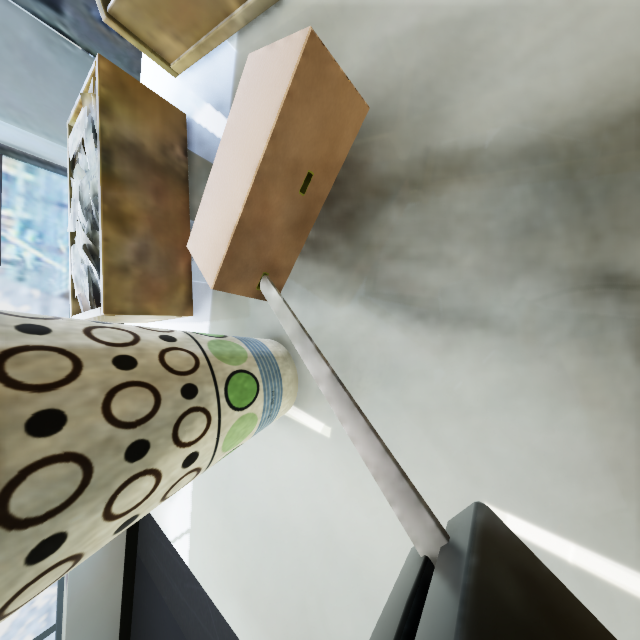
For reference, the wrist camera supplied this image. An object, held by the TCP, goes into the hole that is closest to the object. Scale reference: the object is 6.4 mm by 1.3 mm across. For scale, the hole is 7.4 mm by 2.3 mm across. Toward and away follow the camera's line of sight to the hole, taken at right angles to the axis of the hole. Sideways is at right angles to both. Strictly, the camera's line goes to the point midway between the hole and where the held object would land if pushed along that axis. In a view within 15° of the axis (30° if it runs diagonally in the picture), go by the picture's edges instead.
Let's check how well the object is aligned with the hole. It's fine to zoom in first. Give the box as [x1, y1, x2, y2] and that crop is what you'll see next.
[220, 230, 320, 330]
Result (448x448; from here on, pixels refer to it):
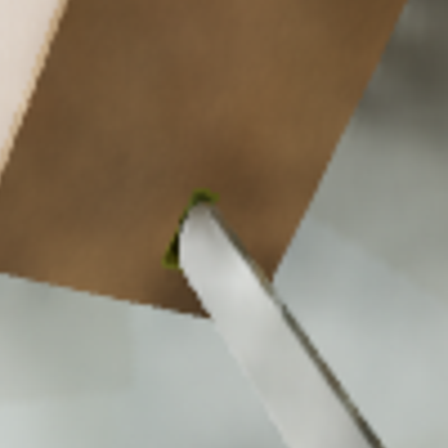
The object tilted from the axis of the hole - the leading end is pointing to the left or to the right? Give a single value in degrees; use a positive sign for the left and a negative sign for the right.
-5
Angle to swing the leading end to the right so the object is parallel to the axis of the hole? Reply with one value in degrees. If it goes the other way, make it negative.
-5
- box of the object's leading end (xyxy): [172, 194, 207, 251]
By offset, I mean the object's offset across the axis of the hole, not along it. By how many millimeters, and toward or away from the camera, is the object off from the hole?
4.9 mm toward the camera.
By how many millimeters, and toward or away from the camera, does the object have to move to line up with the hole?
4.9 mm away from the camera.
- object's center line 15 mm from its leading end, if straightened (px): [265, 305]
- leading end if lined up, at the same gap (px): [217, 260]
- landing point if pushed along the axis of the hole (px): [162, 193]
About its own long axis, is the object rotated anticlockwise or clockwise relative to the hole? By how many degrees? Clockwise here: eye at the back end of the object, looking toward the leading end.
anticlockwise, 5 degrees
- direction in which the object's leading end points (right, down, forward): [-0.47, -0.59, 0.66]
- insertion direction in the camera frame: [-0.55, -0.54, 0.64]
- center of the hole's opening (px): [189, 230]
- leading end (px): [190, 223]
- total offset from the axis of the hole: 4.9 mm
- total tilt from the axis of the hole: 6 degrees
